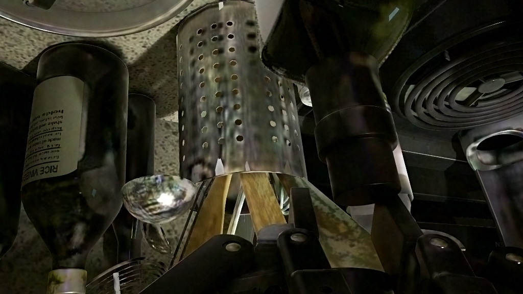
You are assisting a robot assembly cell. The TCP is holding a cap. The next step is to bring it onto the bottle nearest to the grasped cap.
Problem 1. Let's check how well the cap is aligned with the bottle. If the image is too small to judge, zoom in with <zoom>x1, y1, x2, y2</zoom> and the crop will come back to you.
<zoom>250, 84, 460, 294</zoom>
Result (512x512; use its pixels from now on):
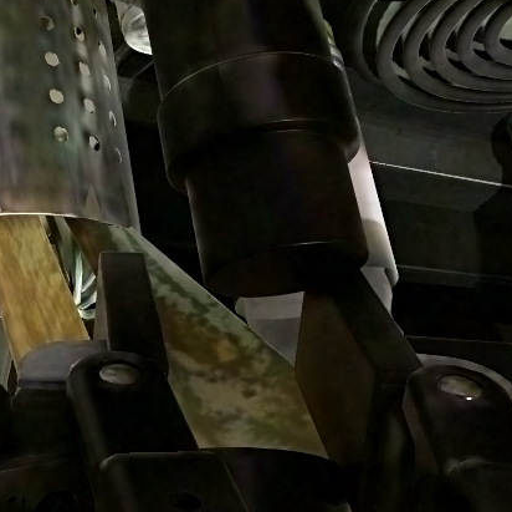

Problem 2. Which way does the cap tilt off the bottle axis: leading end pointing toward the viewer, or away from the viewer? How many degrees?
Away, 4°

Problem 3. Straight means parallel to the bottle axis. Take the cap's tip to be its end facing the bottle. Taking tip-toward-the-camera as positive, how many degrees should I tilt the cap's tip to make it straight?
4 degrees

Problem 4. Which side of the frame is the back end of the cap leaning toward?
Left

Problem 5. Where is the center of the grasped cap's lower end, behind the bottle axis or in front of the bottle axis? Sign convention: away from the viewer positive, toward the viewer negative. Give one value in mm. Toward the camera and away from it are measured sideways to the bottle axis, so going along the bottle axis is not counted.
+2

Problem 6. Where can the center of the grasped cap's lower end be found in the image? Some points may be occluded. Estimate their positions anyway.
(236, 468)

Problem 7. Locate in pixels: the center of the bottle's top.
(286, 272)

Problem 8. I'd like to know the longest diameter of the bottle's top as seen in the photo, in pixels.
168 px

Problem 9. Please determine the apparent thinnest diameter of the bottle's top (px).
47 px

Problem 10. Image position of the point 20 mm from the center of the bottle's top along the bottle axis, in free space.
(315, 407)

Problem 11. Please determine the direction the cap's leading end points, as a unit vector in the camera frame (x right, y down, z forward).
[0.04, -0.89, 0.46]

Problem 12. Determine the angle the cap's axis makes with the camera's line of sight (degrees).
79°

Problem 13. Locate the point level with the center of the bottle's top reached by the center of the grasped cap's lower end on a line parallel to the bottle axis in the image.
(204, 290)
